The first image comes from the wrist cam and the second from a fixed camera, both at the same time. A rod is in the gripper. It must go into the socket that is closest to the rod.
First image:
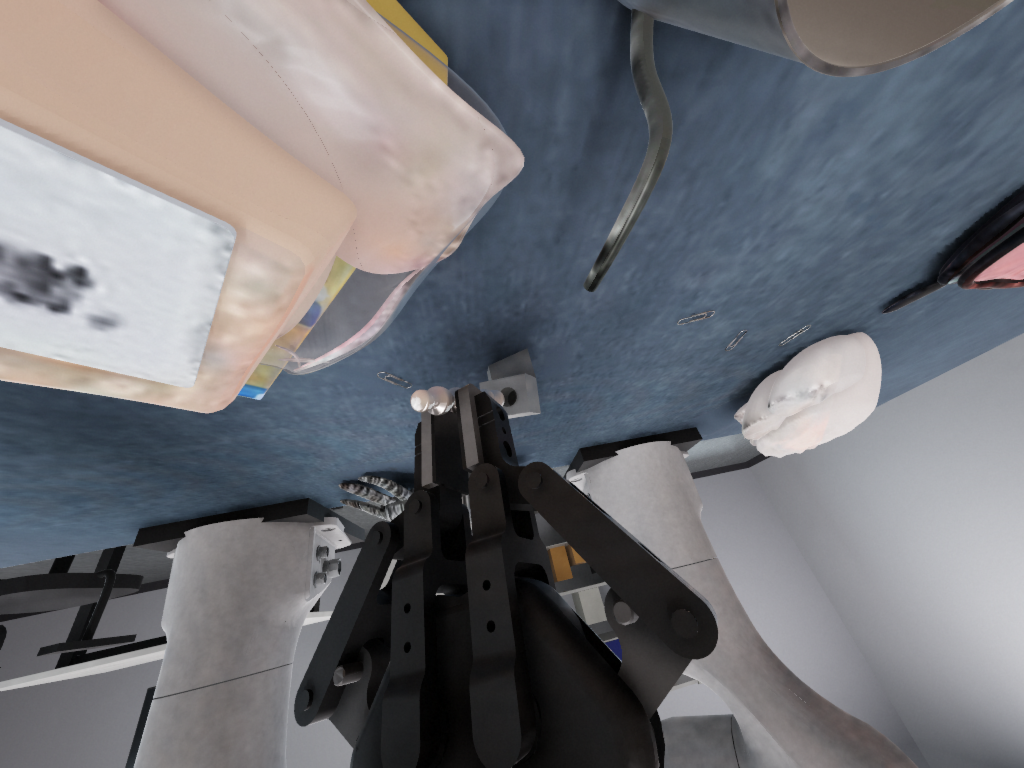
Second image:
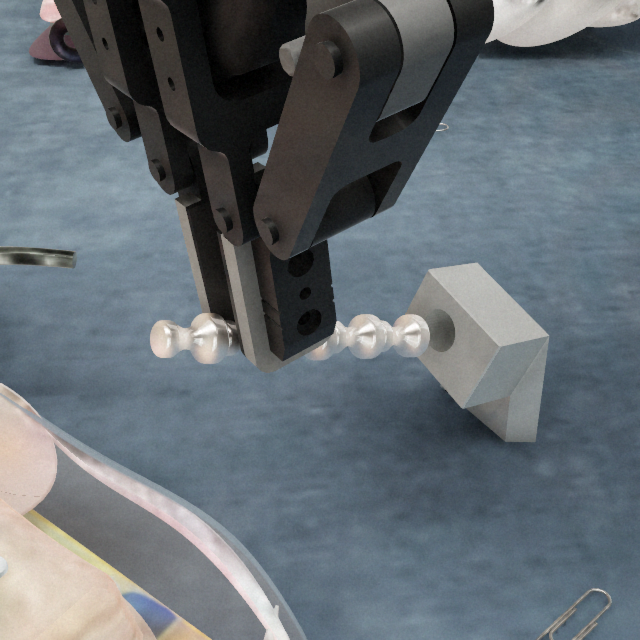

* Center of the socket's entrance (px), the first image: (507, 396)
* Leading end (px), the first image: (495, 399)
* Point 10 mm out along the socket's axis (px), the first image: (500, 395)
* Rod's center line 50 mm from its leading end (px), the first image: (456, 400)
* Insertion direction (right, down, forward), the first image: [0.39, 0.13, 0.91]
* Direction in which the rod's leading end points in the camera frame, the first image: [0.30, 0.04, 0.95]
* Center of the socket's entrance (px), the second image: (439, 330)
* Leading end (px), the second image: (416, 335)
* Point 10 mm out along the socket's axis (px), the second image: (414, 335)
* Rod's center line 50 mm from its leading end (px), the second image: (266, 338)
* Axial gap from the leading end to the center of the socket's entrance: 12.6 mm
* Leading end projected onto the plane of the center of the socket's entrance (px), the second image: (448, 329)
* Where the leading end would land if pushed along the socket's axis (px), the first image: (504, 401)

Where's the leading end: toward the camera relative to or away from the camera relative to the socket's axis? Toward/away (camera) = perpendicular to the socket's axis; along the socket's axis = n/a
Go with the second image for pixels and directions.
Toward

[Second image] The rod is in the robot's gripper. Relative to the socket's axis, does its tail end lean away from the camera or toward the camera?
Toward

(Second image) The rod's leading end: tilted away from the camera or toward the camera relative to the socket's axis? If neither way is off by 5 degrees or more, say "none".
none

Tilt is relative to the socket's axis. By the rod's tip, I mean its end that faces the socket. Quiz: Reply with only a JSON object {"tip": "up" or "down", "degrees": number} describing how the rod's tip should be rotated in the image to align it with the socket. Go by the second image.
{"tip": "up", "degrees": 7.3}
